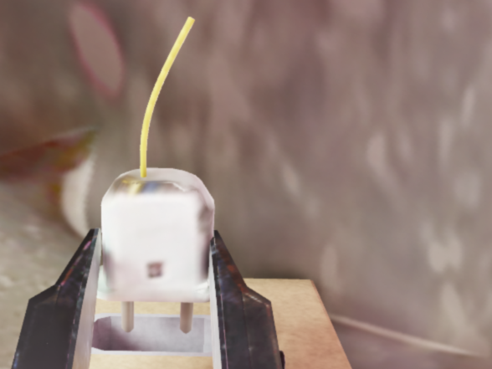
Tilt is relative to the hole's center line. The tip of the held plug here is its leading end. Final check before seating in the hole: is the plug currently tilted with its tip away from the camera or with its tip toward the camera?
It is tilted with its tip 9° away from the camera.
